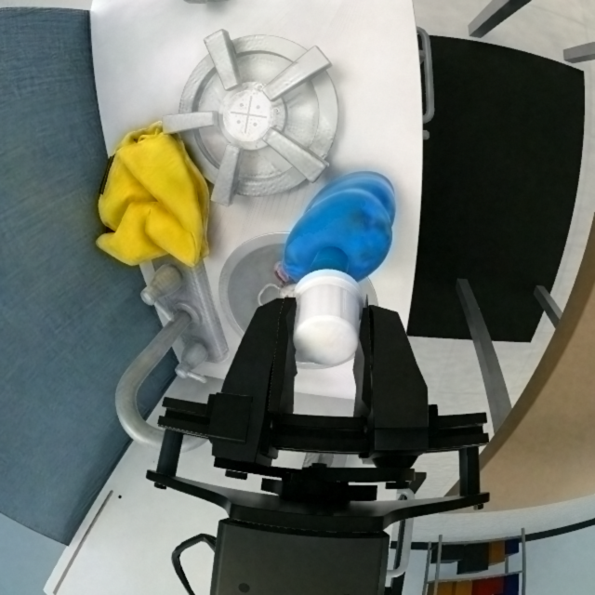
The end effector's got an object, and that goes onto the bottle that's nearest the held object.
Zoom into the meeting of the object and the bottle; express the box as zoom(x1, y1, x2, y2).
zoom(270, 260, 410, 400)
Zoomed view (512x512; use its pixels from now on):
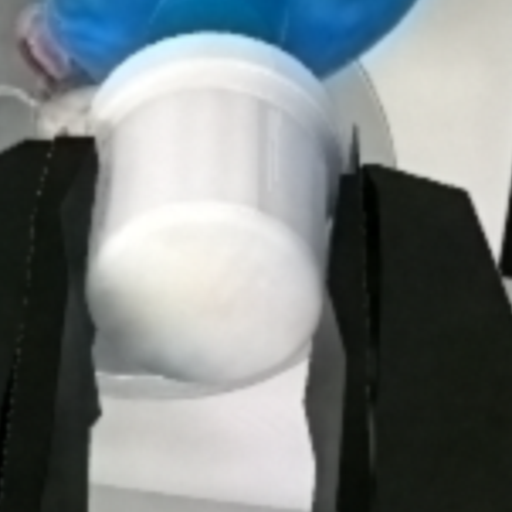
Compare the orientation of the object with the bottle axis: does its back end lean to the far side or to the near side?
Near side
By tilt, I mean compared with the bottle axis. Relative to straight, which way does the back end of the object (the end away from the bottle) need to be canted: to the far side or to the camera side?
Far side
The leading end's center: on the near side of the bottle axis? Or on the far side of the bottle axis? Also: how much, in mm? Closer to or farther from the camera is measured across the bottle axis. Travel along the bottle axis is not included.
2 mm to the near side
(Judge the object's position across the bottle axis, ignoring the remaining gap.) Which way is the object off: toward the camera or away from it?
Toward the camera, 2 mm.
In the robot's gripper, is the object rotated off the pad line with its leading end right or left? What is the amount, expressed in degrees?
1 degree left
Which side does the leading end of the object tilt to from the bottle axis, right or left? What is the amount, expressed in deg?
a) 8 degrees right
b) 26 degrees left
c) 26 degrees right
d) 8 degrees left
d
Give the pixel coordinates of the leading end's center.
(212, 144)
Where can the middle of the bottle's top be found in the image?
(210, 53)
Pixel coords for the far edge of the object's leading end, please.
(179, 240)
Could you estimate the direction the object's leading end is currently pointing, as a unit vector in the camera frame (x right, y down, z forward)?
[0.11, -0.55, 0.83]
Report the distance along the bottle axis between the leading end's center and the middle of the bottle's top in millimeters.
19 mm
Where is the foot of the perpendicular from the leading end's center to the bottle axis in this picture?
(177, 145)
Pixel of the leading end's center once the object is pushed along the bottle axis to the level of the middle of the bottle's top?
(241, 51)
